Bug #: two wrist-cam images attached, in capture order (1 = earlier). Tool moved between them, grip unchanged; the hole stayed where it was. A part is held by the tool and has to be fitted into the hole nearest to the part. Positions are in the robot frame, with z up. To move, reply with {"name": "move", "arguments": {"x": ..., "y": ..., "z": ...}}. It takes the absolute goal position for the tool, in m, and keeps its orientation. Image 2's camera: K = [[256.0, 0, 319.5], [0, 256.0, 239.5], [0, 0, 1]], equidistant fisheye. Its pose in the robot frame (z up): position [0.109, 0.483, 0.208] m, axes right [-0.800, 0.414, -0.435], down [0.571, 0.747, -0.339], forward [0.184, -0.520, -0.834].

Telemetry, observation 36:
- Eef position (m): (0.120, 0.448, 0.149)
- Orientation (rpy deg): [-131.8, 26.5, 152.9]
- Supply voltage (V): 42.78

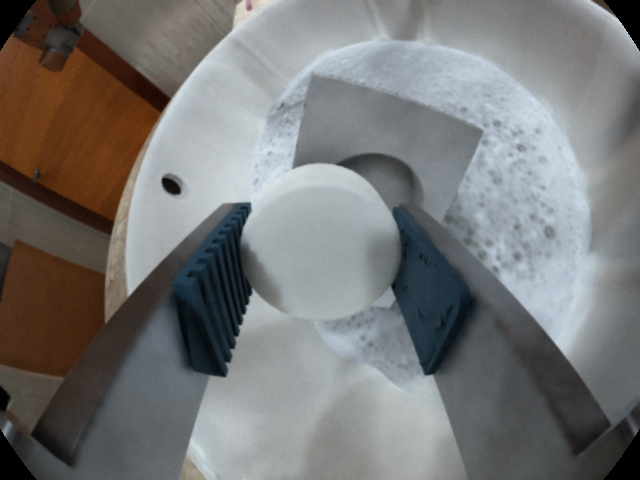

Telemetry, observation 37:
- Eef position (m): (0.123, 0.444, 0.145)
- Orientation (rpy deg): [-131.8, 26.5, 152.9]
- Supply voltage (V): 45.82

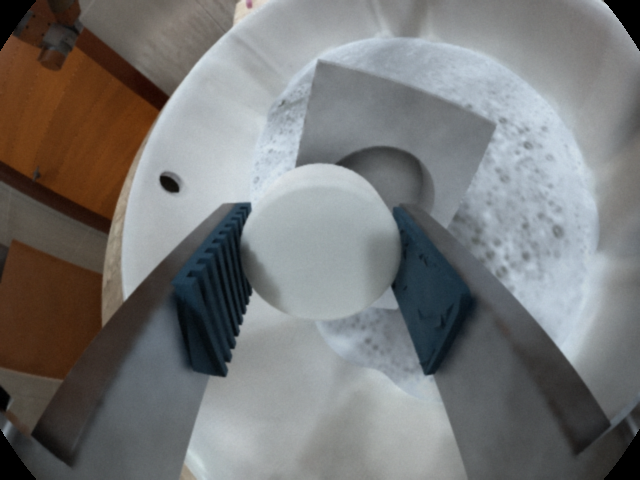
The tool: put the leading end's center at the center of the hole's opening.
{"name": "move", "arguments": {"x": 0.103, "y": 0.442, "z": 0.134}}

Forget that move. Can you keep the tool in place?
{"name": "move", "arguments": {"x": 0.123, "y": 0.444, "z": 0.145}}

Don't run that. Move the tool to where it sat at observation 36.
{"name": "move", "arguments": {"x": 0.120, "y": 0.448, "z": 0.149}}
